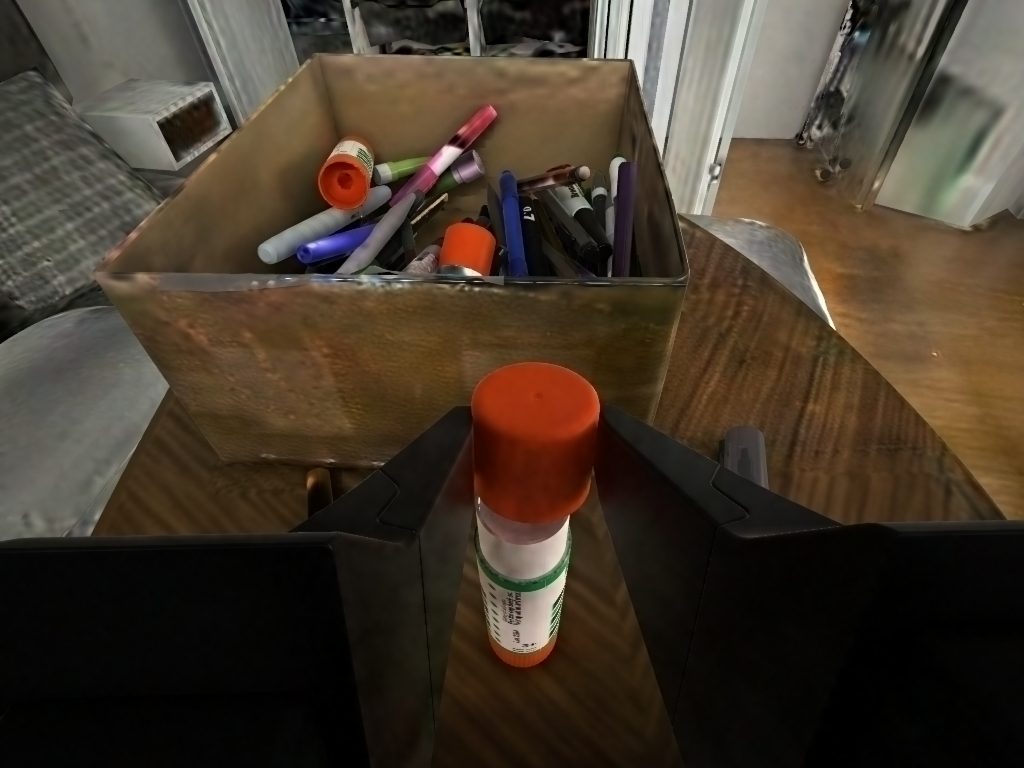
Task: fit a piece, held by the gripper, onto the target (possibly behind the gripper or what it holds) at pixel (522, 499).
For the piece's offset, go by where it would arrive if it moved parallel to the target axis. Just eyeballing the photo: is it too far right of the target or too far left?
It's too far right.
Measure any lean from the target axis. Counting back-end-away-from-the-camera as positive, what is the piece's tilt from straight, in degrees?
12 degrees
